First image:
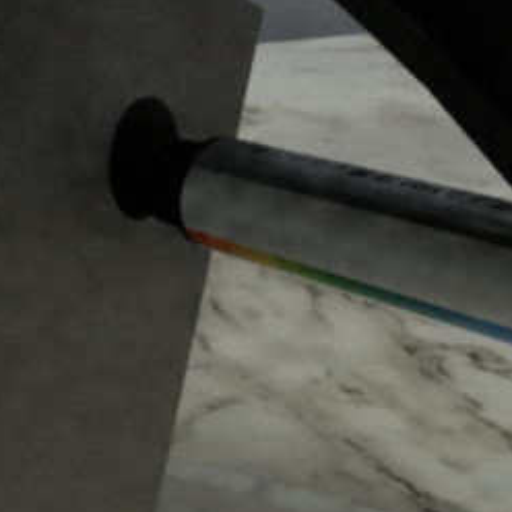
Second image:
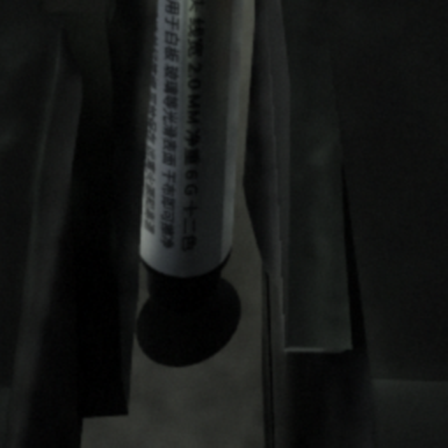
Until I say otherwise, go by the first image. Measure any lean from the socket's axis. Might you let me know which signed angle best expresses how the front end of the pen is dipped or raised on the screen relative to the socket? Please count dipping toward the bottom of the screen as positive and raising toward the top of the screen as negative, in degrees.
-6°

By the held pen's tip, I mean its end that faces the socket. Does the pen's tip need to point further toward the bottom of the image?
Yes

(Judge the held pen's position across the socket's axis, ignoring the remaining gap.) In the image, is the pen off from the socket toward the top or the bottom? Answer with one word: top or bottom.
bottom

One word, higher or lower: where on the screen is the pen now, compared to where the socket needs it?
lower

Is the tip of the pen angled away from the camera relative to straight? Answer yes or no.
yes

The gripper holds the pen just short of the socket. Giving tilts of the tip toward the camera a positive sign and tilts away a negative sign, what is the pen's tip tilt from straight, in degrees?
-15°

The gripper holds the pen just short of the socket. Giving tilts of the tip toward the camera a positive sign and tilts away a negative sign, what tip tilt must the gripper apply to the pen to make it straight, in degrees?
+15°
